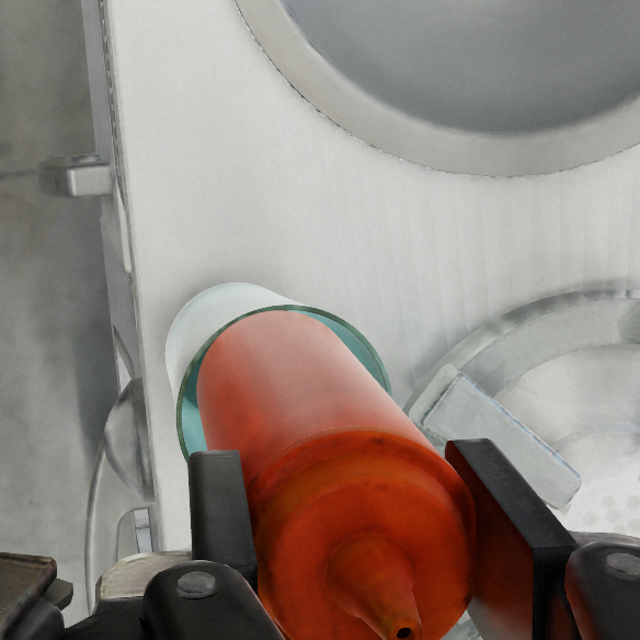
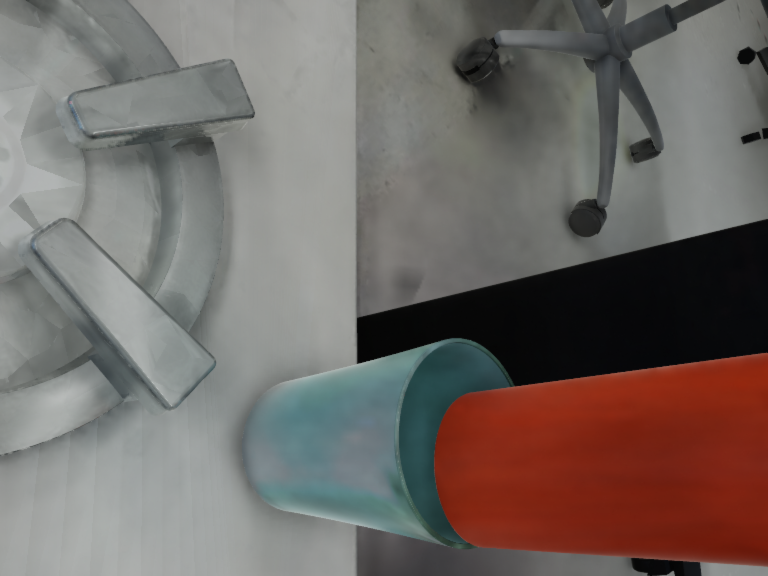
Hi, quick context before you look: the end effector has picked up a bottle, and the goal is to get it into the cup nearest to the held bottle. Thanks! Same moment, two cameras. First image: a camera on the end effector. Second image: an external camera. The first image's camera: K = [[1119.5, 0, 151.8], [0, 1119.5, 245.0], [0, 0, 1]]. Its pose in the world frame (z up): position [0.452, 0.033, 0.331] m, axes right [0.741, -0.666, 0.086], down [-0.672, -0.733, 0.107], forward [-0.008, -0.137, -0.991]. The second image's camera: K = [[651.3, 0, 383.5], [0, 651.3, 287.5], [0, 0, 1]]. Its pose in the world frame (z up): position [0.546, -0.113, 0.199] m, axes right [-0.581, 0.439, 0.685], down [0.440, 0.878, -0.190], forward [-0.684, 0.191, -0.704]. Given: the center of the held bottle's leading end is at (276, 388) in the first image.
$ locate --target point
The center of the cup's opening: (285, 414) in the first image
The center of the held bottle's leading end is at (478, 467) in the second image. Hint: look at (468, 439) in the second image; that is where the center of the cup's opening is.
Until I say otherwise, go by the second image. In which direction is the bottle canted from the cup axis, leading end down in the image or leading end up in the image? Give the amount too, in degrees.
down, 1.8 degrees
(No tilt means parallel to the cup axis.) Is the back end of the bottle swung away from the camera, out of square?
Yes
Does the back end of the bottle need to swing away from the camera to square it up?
No
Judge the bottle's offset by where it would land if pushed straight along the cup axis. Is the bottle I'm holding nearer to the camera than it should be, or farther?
It's farther than it should be.
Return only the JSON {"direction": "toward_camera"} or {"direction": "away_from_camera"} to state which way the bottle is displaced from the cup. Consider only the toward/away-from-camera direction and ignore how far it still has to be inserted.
{"direction": "away_from_camera"}
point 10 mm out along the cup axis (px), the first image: (295, 426)
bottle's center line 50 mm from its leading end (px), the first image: (316, 468)
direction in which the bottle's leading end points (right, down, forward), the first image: [-0.03, -0.15, 0.99]
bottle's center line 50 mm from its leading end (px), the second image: (708, 459)
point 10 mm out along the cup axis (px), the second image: (503, 438)
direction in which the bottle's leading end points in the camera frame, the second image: [-0.73, 0.21, 0.65]
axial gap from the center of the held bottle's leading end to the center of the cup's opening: 1.2 mm
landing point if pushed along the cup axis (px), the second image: (474, 467)
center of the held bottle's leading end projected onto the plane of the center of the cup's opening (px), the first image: (275, 386)
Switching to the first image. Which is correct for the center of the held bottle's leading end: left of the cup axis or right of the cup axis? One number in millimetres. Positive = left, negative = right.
+2.4
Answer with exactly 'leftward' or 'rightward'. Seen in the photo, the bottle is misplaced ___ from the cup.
leftward
